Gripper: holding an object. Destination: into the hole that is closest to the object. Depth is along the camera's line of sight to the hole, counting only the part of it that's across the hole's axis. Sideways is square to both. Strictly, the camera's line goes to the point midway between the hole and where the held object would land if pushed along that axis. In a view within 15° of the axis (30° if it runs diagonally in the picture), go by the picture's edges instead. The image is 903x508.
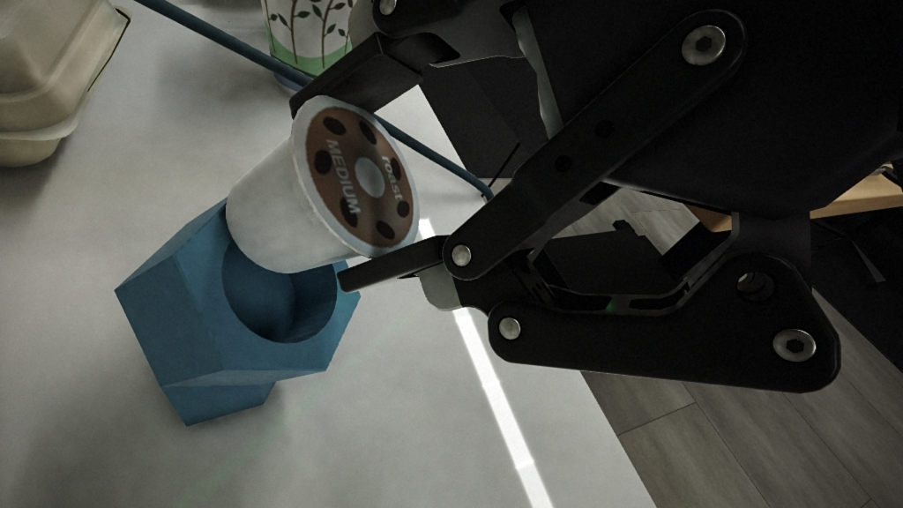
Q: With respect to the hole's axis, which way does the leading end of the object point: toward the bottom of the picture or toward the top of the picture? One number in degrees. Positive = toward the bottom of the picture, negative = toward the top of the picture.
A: -1

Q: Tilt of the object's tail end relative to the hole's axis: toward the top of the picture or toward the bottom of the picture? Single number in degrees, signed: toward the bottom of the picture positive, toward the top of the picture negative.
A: 1

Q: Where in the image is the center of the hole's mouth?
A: (287, 279)

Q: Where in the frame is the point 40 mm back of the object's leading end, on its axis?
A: (357, 182)

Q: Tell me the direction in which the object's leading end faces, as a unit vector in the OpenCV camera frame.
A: [-0.83, 0.28, 0.47]

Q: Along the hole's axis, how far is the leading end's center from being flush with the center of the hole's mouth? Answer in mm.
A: 2.6 mm

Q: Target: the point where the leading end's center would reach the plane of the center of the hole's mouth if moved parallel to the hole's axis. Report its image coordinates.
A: (272, 226)

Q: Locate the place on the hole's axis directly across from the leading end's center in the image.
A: (291, 277)

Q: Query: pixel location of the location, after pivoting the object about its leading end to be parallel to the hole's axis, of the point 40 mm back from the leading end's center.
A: (356, 181)

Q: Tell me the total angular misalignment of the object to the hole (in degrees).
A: 1°
